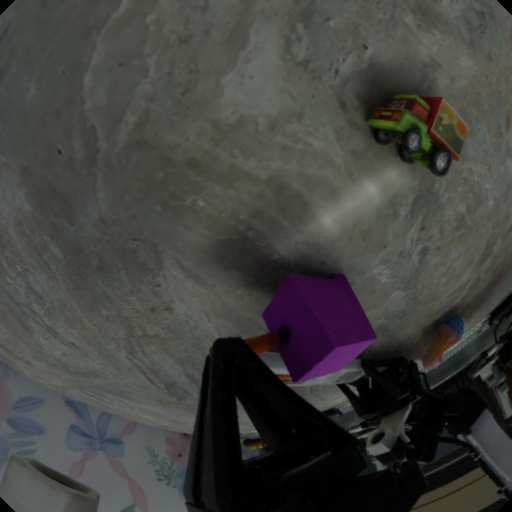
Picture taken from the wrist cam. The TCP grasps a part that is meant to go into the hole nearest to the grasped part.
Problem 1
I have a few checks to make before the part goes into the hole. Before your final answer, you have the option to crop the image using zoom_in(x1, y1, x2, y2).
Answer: zoom_in(220, 280, 320, 380)
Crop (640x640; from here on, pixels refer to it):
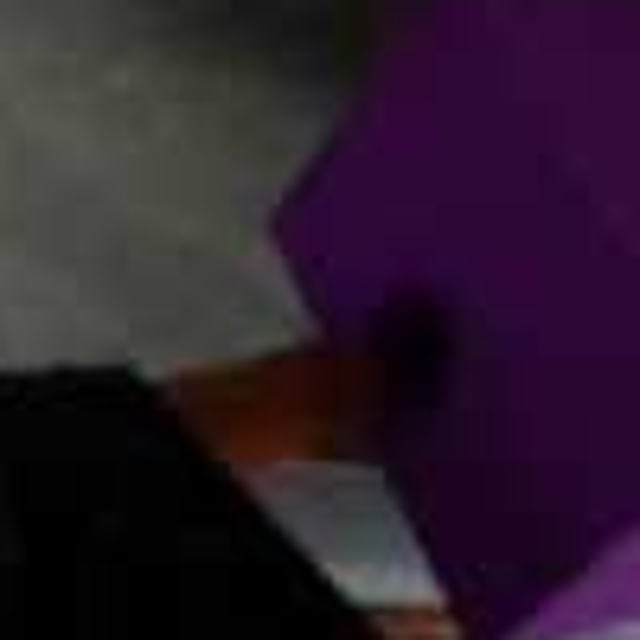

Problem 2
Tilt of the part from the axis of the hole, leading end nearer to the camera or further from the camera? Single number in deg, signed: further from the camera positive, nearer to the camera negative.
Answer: +4

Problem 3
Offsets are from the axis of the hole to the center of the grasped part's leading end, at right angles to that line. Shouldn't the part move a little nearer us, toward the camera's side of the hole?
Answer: Yes

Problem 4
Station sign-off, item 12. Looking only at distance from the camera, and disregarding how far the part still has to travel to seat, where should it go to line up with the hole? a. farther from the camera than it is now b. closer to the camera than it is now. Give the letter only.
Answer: b

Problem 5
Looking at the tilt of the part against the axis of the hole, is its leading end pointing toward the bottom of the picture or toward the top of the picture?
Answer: up

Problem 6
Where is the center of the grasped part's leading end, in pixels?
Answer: (349, 383)

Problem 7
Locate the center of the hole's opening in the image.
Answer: (409, 352)

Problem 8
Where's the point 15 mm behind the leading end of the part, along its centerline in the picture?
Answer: (229, 418)

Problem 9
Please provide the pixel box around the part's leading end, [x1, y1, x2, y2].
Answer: [312, 330, 388, 435]

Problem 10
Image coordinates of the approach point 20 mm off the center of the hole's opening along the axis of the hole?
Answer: (231, 362)

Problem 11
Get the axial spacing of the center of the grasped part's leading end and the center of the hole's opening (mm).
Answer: 2 mm

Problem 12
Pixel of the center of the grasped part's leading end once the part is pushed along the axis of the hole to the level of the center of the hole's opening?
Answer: (366, 382)

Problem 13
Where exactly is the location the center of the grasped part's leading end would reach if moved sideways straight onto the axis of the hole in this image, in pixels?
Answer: (393, 353)
